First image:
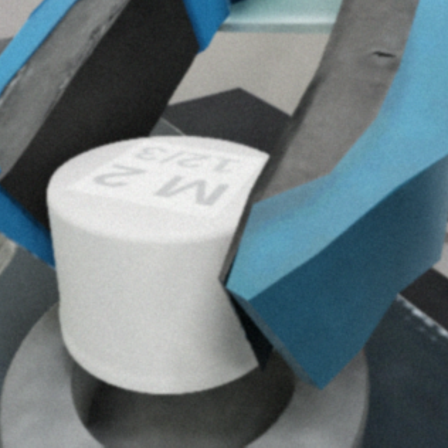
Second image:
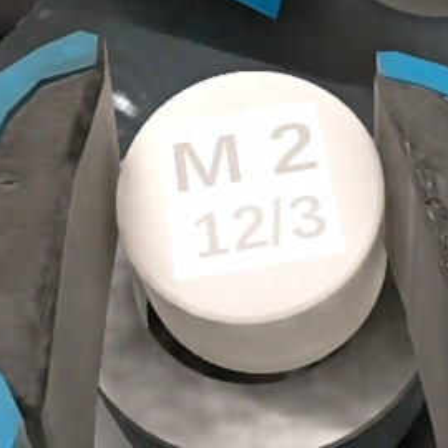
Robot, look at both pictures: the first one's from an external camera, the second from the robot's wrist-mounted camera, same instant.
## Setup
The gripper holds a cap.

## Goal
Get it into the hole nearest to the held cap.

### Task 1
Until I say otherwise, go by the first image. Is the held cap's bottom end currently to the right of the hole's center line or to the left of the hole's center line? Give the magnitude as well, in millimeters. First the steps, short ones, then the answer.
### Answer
Bottom at [176, 304], hole at [186, 353]
Gap along the axis ≈ 10.1 mm
Pushed straight in, it lands at [182, 341]
Its miss has a component of 2.9 px to the left
Scale that way ≈ 5.12 px/mm
Offset = 2.9 / 5.12 = 0.6 mm
Answer: left, 0.6 mm
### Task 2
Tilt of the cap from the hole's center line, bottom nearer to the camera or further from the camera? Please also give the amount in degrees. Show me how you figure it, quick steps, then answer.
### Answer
If it were straight, the cap would be seen about 46° from end-on
It's seen about 51° from end-on
Its rear end leans 51 - 46 = 5° further from the camera, so its bottom points nearer to the camera
Answer: nearer, 5°
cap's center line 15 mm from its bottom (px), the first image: [175, 235]
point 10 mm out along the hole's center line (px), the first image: [181, 316]
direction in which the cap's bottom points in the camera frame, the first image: [-0.03, 0.90, 0.43]
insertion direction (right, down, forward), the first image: [0.04, 0.86, 0.52]
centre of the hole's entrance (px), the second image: [254, 261]
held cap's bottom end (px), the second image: [263, 247]
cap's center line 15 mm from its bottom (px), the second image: [255, 215]
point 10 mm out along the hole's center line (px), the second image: [249, 236]
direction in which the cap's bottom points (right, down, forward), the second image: [0.08, 0.50, 0.86]
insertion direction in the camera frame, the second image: [0.06, 0.60, 0.80]
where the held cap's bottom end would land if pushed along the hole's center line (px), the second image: [267, 272]
